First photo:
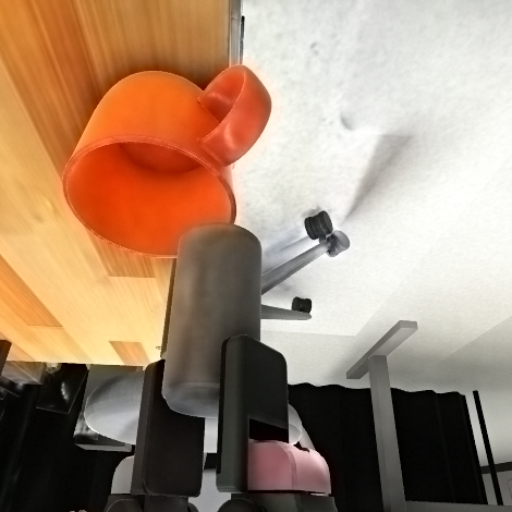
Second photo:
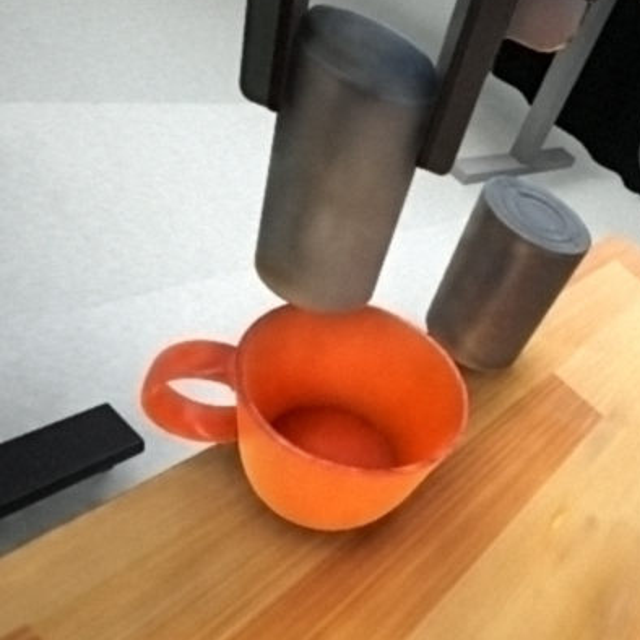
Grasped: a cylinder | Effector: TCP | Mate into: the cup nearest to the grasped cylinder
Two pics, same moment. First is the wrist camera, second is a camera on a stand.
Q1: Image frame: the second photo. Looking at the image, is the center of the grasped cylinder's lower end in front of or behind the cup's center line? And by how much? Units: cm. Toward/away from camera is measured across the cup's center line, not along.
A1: 1.71 cm behind
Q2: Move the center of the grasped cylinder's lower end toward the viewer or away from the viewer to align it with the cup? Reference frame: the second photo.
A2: toward
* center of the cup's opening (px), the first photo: (151, 209)
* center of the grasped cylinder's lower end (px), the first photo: (220, 248)
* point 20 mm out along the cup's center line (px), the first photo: (144, 258)
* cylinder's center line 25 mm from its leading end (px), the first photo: (216, 314)
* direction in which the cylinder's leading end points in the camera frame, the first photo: [0.04, -0.91, 0.42]
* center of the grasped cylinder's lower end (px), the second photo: (316, 275)
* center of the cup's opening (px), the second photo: (362, 377)
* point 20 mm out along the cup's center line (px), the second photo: (384, 321)
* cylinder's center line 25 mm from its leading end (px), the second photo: (338, 186)
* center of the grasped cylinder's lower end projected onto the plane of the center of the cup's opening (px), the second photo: (307, 311)
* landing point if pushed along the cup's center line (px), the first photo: (222, 219)
